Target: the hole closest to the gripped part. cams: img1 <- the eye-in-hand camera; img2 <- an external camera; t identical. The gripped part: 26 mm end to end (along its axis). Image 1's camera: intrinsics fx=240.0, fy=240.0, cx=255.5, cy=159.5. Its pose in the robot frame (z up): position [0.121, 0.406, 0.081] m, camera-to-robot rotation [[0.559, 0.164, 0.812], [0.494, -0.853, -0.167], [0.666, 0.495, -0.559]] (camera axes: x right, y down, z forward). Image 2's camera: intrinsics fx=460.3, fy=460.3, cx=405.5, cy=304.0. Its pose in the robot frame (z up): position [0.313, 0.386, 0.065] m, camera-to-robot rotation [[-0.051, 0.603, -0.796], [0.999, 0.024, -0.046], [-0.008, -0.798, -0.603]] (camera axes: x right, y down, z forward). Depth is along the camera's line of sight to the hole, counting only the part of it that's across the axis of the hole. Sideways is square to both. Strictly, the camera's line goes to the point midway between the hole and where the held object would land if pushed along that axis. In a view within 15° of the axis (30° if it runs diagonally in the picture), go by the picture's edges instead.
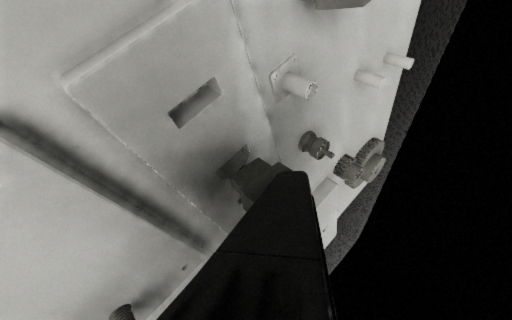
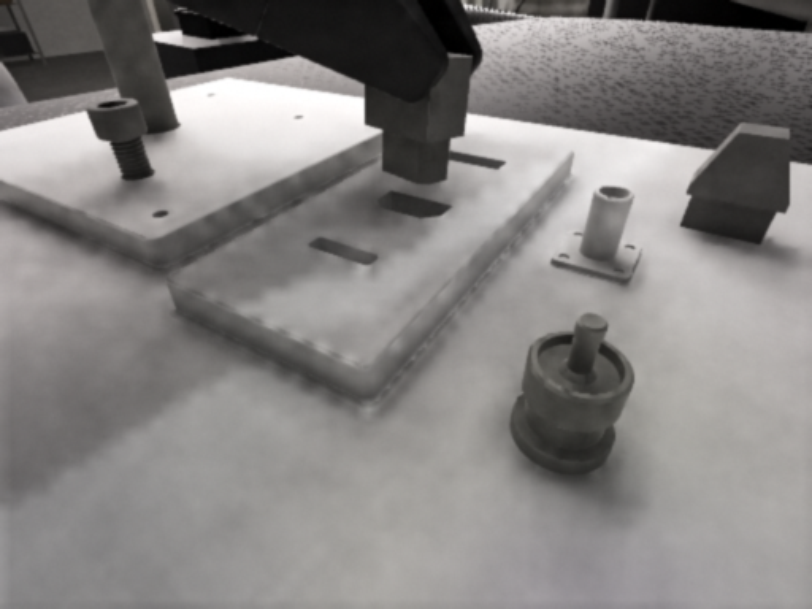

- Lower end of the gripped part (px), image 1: [245, 173]
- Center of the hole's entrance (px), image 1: [234, 164]
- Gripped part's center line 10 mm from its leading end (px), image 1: [260, 184]
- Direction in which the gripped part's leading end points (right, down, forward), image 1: [-0.65, -0.44, 0.62]
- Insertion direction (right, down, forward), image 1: [-0.67, -0.49, 0.56]
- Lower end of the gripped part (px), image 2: [411, 173]
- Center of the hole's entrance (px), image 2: [411, 204]
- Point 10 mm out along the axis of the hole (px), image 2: [410, 166]
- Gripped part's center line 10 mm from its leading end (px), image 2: [413, 131]
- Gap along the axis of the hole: 7.9 mm
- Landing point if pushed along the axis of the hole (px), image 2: [411, 204]
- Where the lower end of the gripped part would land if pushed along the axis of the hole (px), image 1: [234, 164]
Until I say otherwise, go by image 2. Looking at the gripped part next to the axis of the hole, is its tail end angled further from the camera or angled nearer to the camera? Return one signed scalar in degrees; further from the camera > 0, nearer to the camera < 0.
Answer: 3.8
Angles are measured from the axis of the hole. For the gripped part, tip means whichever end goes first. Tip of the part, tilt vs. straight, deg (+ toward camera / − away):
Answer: 3.8°
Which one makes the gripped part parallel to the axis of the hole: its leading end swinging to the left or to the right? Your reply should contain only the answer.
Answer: Right
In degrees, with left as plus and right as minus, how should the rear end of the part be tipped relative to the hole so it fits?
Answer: +2.9°
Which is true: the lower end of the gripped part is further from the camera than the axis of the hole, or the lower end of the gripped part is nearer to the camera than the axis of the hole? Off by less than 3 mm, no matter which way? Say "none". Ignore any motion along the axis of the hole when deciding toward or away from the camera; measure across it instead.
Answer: none
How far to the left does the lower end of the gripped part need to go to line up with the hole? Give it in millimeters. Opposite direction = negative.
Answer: 0.0
